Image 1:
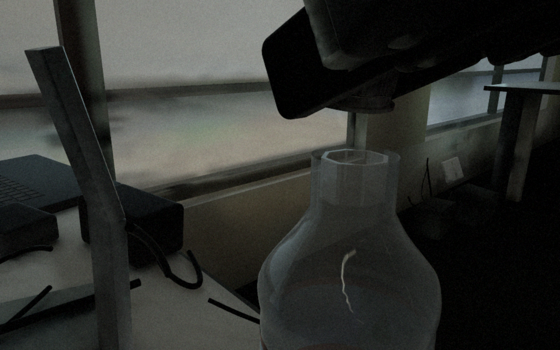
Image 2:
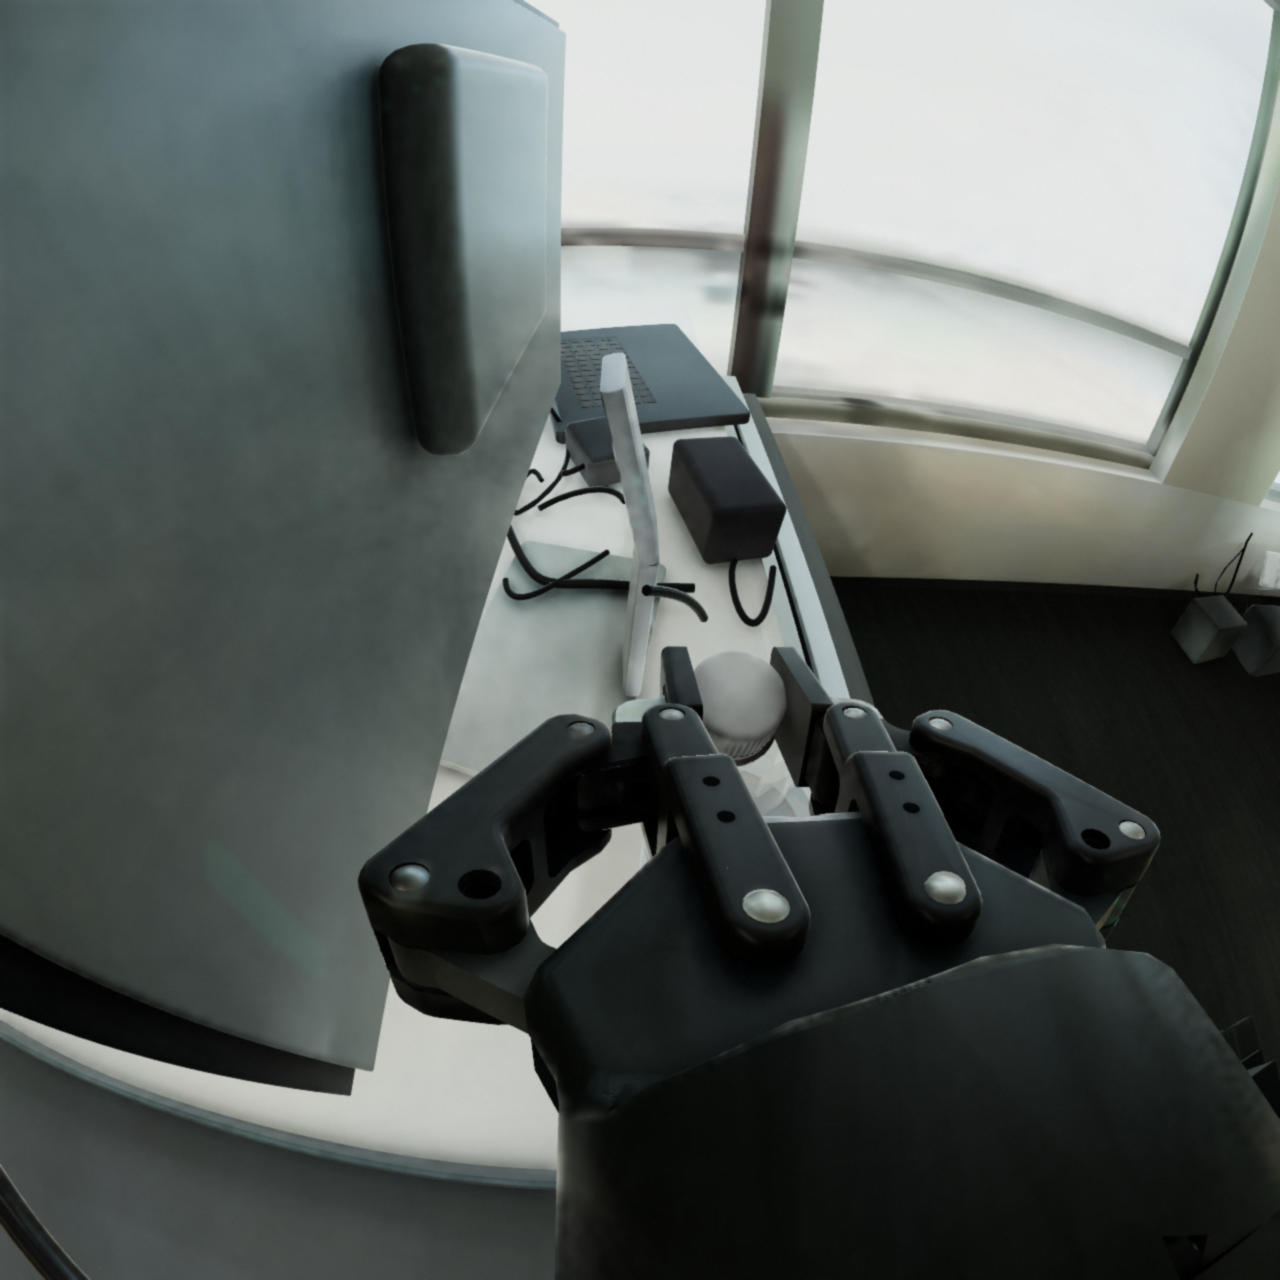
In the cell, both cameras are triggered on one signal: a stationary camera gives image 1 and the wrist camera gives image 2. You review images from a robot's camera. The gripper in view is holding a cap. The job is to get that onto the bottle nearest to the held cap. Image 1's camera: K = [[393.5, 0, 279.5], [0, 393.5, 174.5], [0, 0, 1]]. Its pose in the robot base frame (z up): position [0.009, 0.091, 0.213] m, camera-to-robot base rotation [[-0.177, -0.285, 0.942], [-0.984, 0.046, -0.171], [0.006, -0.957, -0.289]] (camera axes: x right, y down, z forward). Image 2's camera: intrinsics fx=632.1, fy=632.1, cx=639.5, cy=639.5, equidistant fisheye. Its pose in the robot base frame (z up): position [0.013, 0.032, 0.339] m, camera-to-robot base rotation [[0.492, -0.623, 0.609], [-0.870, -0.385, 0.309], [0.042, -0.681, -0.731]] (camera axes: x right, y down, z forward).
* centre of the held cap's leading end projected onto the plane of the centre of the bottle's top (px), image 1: (339, 165)
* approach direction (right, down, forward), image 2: [-0.04, 0.68, 0.73]
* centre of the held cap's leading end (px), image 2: (727, 720)

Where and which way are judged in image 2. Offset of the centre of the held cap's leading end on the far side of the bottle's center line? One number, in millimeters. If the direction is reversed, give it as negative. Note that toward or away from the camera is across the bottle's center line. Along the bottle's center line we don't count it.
-7.4
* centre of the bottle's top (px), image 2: (754, 746)
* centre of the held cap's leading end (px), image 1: (343, 100)
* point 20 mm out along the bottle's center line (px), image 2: (767, 706)
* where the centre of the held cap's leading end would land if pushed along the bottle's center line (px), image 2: (717, 757)
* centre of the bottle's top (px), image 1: (354, 156)
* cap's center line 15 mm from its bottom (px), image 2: (737, 694)
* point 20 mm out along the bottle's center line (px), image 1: (359, 91)

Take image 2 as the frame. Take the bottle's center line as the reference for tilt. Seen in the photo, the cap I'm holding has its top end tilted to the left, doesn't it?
No

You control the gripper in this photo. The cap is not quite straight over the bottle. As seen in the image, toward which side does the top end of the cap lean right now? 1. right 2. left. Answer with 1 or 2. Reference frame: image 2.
1

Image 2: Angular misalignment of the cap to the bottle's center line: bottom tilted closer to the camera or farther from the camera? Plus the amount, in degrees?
farther, 9.7°

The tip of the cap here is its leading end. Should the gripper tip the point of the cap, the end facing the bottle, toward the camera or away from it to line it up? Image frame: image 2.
Toward the camera
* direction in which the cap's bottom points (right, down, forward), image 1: [-0.13, 0.90, 0.41]

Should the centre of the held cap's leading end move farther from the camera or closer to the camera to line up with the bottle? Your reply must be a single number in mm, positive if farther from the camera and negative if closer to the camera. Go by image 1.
+11.2
